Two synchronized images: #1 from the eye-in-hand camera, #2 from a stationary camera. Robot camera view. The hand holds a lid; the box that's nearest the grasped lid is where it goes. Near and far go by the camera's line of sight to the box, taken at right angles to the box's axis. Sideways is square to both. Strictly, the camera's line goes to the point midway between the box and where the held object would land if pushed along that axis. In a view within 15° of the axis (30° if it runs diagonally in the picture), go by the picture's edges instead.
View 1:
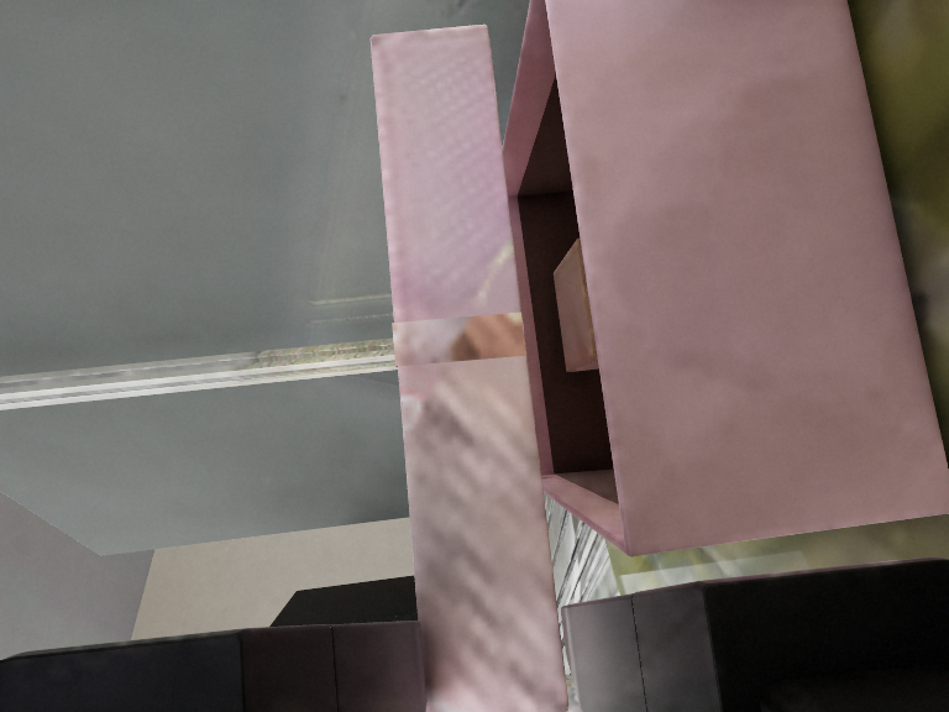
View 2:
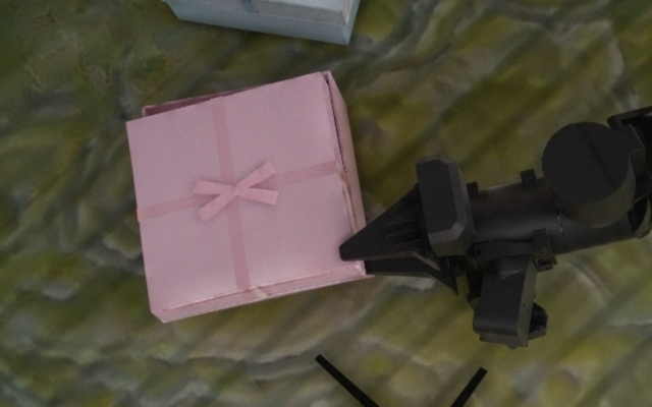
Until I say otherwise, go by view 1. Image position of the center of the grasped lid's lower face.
[510, 370]
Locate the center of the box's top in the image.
[531, 299]
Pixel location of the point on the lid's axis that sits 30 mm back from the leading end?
[427, 378]
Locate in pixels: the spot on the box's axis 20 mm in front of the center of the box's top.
[476, 305]
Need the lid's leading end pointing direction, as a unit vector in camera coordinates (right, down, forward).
[0.99, -0.11, -0.01]
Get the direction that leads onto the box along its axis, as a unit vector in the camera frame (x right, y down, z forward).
[0.99, -0.11, 0.06]
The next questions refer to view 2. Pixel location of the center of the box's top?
[248, 176]
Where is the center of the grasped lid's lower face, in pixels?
[248, 203]
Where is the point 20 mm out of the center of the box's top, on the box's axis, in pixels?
[243, 167]
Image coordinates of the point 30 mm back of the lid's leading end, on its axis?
[237, 190]
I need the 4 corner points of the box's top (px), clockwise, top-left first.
[140, 107], [330, 67], [361, 249], [165, 288]
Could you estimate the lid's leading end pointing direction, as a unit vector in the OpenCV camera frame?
[0.23, 0.31, 0.92]
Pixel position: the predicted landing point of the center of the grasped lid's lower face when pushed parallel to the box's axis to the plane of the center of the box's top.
[251, 207]
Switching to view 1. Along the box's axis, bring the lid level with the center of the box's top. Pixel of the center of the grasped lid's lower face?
[539, 366]
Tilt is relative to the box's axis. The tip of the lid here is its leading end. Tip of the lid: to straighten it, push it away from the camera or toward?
Away
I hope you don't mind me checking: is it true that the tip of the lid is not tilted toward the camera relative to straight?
No
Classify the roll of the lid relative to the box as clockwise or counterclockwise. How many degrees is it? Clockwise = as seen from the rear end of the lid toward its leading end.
Counterclockwise, 1 deg
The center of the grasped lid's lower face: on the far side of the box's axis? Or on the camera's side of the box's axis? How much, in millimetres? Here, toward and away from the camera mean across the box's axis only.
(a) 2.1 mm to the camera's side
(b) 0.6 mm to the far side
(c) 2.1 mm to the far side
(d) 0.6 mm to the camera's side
a
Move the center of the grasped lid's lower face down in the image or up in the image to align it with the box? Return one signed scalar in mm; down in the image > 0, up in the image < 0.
-24.6
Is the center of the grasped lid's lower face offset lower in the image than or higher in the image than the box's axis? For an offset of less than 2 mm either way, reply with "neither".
Lower
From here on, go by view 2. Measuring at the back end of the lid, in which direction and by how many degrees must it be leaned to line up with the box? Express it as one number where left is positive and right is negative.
-3°
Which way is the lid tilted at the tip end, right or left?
Right
